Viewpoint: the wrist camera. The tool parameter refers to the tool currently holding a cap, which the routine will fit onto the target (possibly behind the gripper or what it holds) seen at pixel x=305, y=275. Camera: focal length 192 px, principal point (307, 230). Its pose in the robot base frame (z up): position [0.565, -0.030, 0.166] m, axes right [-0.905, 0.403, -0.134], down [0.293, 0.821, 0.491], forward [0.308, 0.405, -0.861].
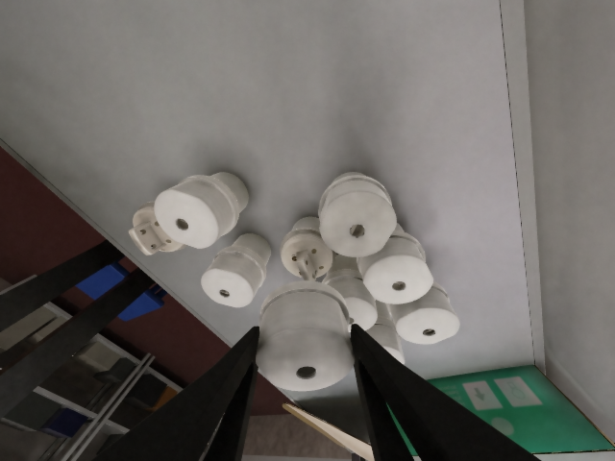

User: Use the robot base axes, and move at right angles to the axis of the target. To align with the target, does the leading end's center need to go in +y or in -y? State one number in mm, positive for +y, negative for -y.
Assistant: -1.7

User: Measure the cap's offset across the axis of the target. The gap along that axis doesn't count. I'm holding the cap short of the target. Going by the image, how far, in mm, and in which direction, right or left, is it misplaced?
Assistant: 4.1 mm, right

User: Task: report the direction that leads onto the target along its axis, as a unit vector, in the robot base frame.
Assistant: [0.00, 0.00, -1.00]

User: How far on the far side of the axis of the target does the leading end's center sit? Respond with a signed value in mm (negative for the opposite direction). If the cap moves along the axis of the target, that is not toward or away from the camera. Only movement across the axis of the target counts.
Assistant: -0.6

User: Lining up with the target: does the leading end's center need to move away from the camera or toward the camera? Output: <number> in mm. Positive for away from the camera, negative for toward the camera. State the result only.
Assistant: 0.6

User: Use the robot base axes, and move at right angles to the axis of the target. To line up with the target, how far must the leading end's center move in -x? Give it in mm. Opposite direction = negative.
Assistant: -3.8

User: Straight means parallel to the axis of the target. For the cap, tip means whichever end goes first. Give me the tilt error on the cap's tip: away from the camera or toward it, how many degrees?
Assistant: Away from the camera, 7°

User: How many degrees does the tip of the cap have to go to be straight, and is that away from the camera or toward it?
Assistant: 7°, toward the camera

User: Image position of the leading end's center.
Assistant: (304, 315)

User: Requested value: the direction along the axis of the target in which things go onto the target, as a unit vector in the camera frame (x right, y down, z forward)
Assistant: [0.13, -0.49, 0.86]

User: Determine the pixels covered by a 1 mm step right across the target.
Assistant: 1.4

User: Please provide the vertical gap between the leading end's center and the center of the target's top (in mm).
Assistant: 33.0 mm

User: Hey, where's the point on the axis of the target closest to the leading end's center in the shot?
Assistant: (297, 314)

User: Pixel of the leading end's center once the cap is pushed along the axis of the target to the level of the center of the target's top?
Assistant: (310, 275)

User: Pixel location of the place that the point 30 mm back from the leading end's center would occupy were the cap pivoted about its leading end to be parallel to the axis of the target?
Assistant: (294, 373)
